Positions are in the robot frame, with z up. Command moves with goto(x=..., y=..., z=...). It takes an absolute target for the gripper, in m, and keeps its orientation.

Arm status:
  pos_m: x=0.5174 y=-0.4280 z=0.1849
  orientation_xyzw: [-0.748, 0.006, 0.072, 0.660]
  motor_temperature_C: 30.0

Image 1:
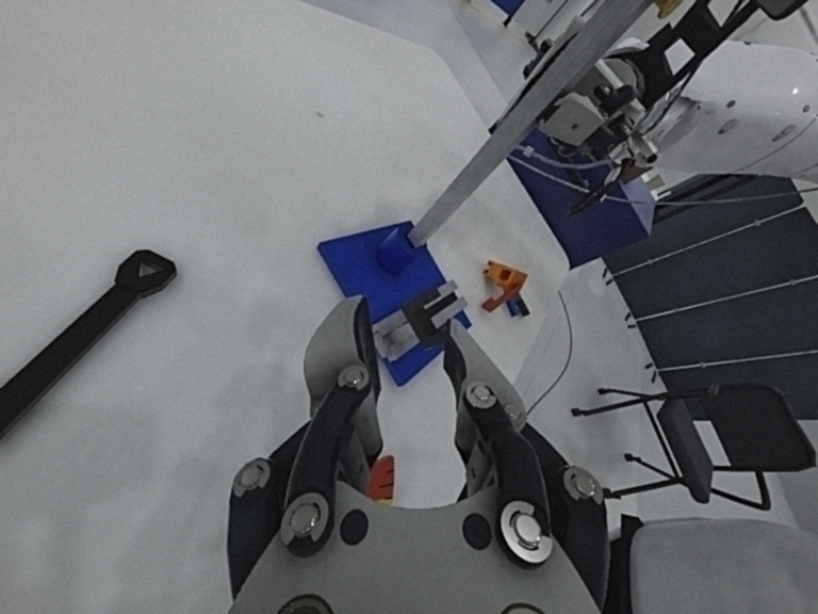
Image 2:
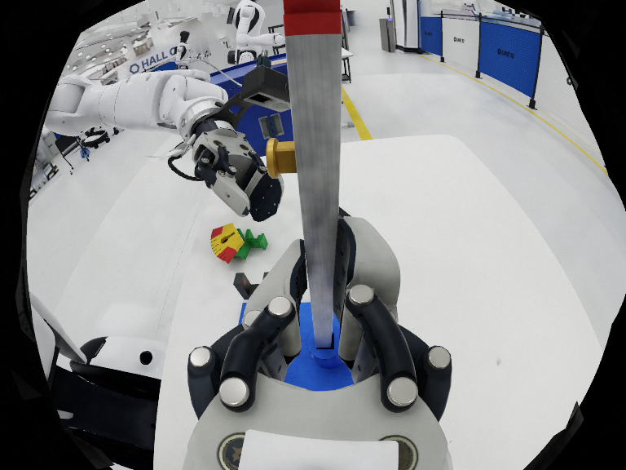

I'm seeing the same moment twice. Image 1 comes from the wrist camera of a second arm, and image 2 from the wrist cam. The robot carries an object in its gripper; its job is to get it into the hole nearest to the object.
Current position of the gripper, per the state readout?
x=0.5174 y=-0.4280 z=0.1849
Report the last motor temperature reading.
30.0 C
